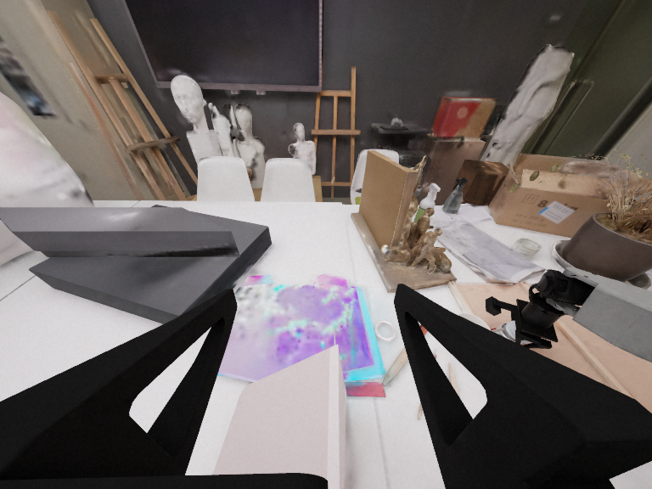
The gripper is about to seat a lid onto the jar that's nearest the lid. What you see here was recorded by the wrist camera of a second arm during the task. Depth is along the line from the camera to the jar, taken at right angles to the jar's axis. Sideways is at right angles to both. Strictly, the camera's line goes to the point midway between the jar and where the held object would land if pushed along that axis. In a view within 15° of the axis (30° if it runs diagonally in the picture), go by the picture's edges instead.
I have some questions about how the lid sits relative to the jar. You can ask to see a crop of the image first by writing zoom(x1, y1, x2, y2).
zoom(460, 290, 560, 390)
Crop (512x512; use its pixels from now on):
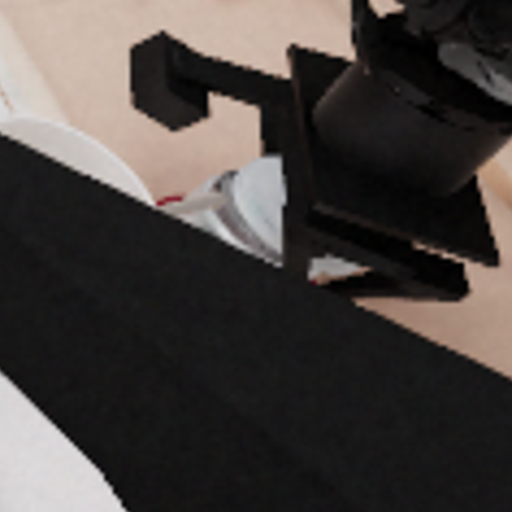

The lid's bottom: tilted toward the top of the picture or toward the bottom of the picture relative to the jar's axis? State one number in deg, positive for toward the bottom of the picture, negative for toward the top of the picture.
-1

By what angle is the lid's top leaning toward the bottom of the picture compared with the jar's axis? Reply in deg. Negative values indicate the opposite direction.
+1

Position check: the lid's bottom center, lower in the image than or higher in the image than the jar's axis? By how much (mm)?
Lower, 7.0 mm

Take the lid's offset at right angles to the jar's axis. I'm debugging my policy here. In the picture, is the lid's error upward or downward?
Downward

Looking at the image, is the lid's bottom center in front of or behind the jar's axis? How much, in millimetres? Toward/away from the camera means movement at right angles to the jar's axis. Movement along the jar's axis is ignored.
Can't tell exactly from this view: probably between 0.0 mm and 15.0 mm behind. I'd look again from closer, or from another side.

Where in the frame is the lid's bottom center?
(297, 217)

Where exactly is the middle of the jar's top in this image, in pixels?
(274, 213)

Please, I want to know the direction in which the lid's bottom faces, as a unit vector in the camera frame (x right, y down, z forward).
[-0.01, 0.75, 0.66]

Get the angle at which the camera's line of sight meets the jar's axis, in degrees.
48°

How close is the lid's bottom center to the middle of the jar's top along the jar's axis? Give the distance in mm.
Can't tell exactly at this size: about 0 to 41 mm. A closer look would settle it.

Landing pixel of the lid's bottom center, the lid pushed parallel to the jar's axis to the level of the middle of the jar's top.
(292, 221)
